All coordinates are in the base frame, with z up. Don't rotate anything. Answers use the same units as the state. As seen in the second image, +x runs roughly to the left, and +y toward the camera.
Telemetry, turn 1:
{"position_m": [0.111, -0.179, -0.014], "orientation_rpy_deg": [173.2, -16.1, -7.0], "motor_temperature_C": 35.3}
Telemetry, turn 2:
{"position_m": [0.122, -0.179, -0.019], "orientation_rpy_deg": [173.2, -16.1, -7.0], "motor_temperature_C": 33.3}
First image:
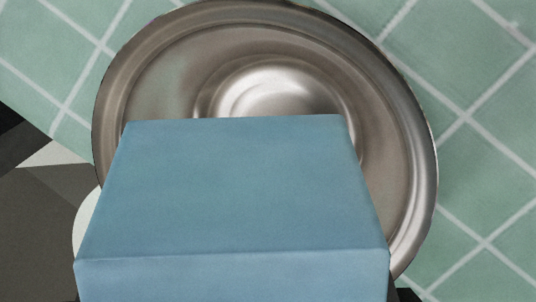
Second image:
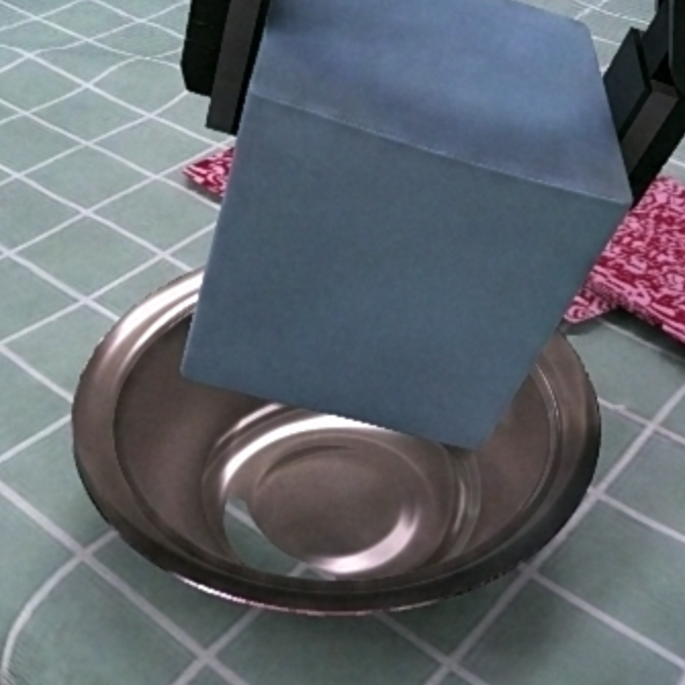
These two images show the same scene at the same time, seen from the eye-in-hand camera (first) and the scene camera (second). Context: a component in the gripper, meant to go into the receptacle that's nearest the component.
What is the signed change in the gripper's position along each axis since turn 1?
[0.011, 0.000, -0.005]
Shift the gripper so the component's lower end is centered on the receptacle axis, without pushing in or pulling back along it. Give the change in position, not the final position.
[0.002, 0.001, 0.000]
